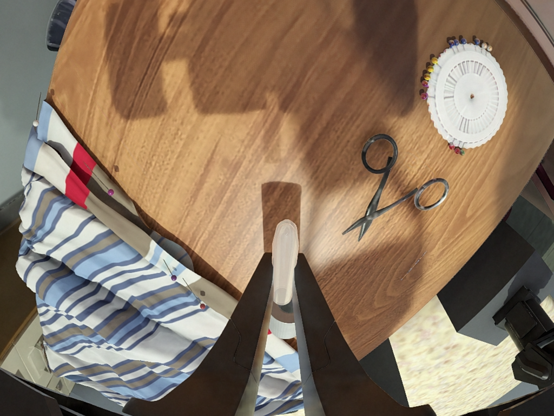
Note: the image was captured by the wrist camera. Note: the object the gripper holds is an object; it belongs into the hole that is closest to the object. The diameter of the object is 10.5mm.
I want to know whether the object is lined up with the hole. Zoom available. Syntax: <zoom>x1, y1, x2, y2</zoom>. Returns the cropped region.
<zoom>230, 260, 330, 360</zoom>
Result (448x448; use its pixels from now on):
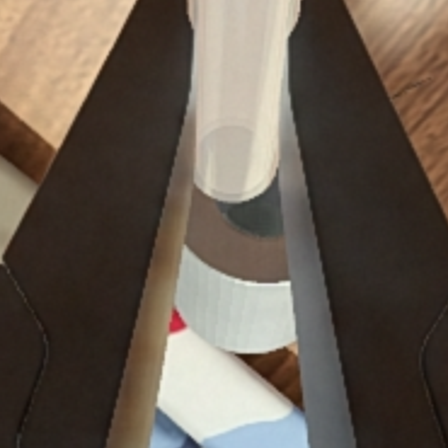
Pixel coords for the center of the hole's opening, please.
(266, 186)
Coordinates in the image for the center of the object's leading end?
(232, 159)
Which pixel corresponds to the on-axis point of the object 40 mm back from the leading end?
(243, 13)
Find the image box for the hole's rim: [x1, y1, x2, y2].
[212, 136, 320, 237]
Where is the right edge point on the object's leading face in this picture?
(277, 165)
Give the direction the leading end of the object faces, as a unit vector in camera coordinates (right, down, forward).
[-0.01, 0.60, 0.80]
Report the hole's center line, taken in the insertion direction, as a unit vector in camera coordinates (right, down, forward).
[-0.02, 0.61, 0.79]
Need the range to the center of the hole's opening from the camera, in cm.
15.8 cm
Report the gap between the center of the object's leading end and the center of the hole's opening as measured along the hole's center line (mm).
12.6 mm
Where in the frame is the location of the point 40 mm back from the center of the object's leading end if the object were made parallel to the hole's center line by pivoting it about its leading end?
(246, 7)
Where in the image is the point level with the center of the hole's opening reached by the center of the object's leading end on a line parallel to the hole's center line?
(229, 192)
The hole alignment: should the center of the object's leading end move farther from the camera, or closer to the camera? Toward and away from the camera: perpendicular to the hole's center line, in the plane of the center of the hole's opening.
Farther
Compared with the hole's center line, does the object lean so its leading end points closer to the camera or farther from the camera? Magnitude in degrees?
Farther, 1 degree
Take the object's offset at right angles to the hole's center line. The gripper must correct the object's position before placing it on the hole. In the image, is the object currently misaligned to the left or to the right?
To the left
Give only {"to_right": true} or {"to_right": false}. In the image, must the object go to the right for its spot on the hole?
{"to_right": true}
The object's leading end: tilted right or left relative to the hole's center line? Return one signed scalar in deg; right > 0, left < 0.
0
